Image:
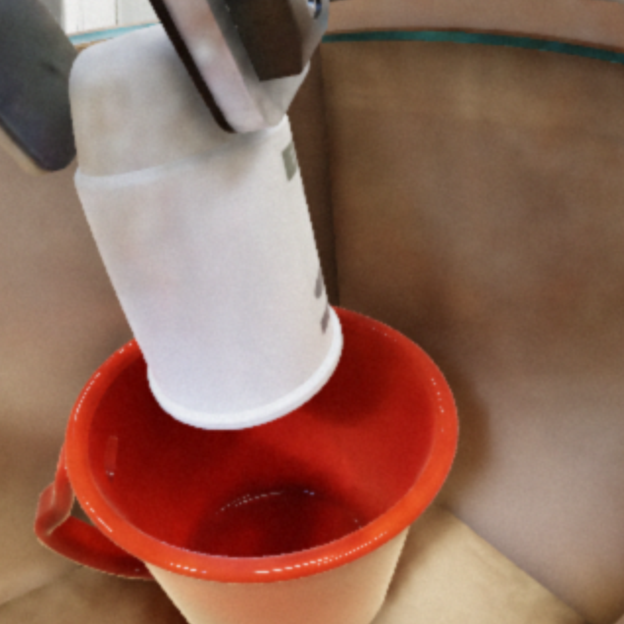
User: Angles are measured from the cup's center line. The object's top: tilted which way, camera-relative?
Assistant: Toward the camera.
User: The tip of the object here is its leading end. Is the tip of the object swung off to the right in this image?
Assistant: Yes.
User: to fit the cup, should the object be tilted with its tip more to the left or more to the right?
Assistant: left
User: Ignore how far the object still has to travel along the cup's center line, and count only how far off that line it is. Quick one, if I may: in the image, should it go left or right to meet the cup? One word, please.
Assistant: right
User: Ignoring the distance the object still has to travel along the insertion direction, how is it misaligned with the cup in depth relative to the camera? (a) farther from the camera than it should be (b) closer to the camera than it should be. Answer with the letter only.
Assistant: a
